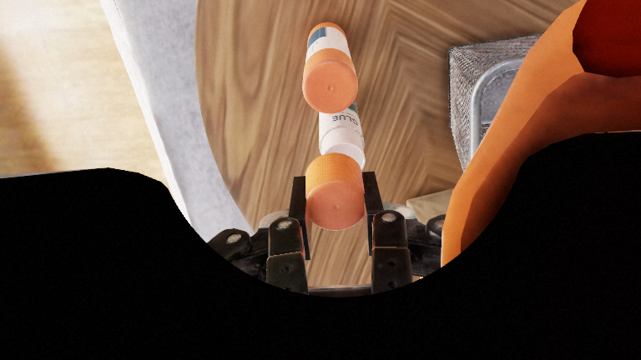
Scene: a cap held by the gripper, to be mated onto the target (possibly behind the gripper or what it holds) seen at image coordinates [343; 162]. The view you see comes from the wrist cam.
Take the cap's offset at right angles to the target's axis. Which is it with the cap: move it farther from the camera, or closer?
Move it farther from the camera, 7.3 mm.
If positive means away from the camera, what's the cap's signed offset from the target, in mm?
-7.3 mm
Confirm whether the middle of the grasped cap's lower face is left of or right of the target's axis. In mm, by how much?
5.6 mm left
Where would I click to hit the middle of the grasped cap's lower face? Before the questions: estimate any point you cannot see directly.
(333, 177)
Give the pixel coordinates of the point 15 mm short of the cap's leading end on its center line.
(335, 195)
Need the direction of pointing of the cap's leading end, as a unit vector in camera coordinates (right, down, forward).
[-0.01, -0.52, 0.85]
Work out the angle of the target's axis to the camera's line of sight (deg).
28.7
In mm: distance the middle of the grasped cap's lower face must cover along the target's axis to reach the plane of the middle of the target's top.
28.3 mm
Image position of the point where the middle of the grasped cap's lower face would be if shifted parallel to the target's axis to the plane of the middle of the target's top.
(332, 151)
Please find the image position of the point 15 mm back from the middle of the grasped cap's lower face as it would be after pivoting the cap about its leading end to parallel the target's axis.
(335, 194)
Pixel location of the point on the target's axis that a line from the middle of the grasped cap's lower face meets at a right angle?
(346, 189)
